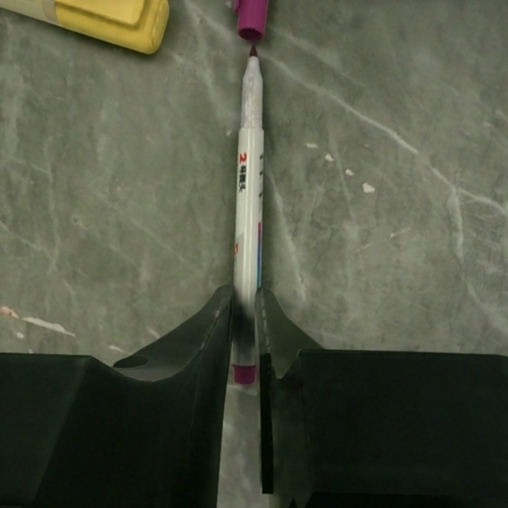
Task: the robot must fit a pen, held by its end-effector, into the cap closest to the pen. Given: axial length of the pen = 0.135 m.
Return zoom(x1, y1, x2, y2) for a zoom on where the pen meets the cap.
zoom(190, 20, 300, 130)
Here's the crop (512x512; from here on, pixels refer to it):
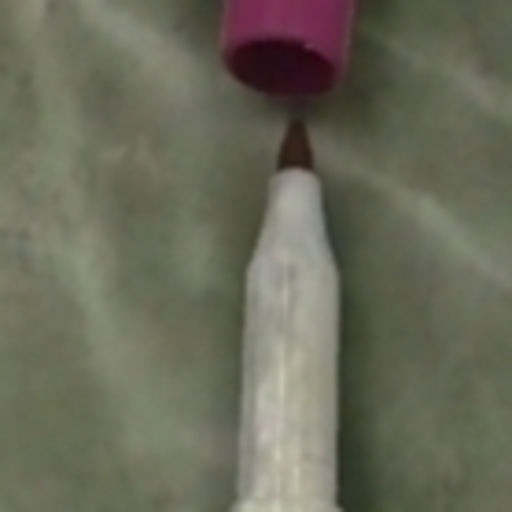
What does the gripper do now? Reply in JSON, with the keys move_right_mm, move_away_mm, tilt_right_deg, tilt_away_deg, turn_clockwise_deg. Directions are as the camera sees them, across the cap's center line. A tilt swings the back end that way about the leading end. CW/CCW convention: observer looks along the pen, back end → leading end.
{"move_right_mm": -1.7, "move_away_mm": -1.6, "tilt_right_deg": -4, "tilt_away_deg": 7, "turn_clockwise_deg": 0}
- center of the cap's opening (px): (282, 68)
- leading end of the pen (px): (296, 120)
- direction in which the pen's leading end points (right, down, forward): [0.03, -1.00, 0.03]
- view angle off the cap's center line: 64°
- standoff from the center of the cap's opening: 3 mm
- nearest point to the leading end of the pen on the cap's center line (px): (277, 109)
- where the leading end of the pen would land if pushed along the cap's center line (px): (301, 80)
